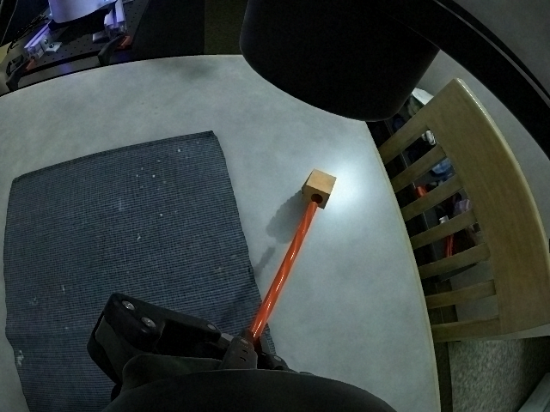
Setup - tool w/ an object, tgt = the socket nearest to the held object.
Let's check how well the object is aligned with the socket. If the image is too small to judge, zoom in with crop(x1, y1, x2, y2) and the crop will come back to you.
crop(280, 140, 380, 240)
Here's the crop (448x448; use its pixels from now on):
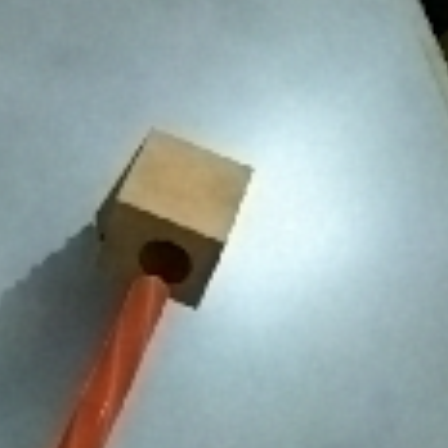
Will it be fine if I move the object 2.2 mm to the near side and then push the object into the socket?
Not yet. That move goes the wrong way. Swing the object's tail end 2 deg to the far side, pivoting on its leading end. Move the object 2.2 mm to the far side. Then slide it straight in.
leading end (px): [151, 289]
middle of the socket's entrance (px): [165, 262]
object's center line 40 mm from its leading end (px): [98, 407]
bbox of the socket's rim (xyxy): [138, 239, 192, 283]
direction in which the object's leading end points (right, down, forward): [0.37, -0.61, 0.70]
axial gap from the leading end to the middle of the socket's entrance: 12.9 mm
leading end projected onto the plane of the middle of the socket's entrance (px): [166, 255]
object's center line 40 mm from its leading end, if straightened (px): [96, 411]
